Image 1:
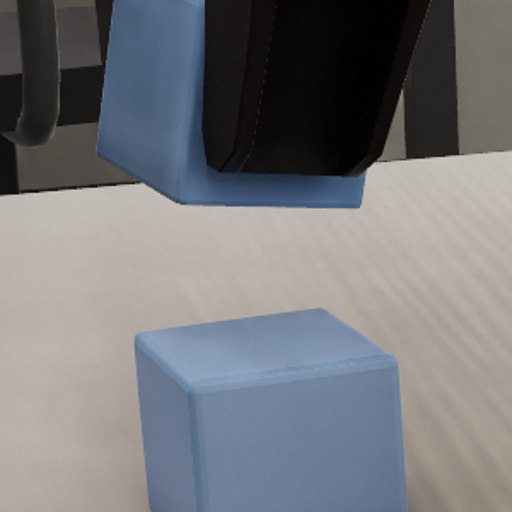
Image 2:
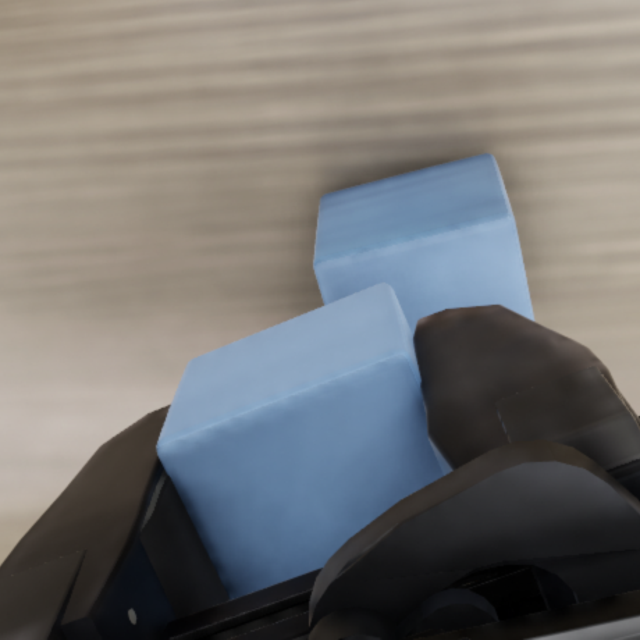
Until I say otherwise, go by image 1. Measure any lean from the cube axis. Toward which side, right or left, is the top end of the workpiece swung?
right

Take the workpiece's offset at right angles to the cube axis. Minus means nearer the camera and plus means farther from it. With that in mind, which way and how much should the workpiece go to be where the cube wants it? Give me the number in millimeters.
-15 mm

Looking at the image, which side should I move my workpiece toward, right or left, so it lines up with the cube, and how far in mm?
Right, 4 mm

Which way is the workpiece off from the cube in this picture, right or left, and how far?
Left, 4 mm
